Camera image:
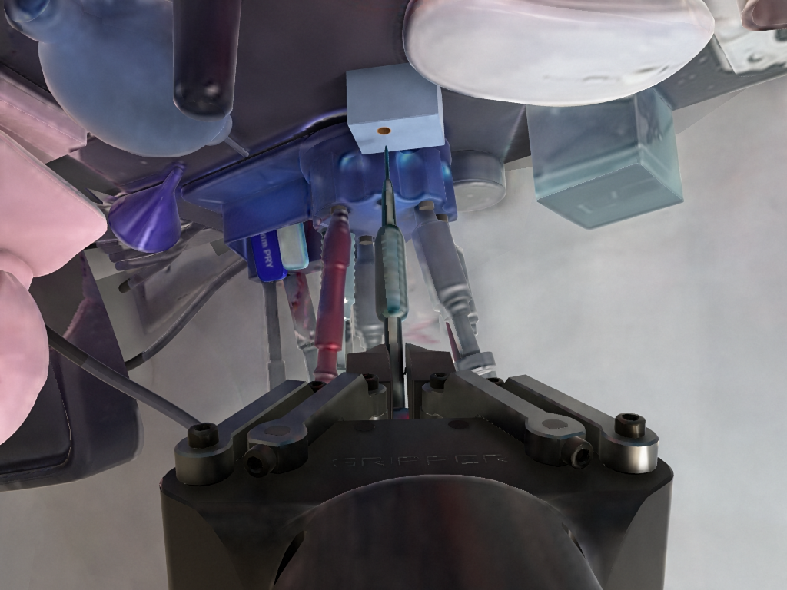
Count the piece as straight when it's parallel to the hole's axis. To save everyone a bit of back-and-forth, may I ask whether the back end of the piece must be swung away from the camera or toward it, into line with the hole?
Away
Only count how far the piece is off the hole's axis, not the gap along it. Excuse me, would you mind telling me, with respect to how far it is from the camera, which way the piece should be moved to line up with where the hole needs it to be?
Nearer the camera
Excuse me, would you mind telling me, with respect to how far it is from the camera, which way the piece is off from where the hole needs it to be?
Too far from the camera
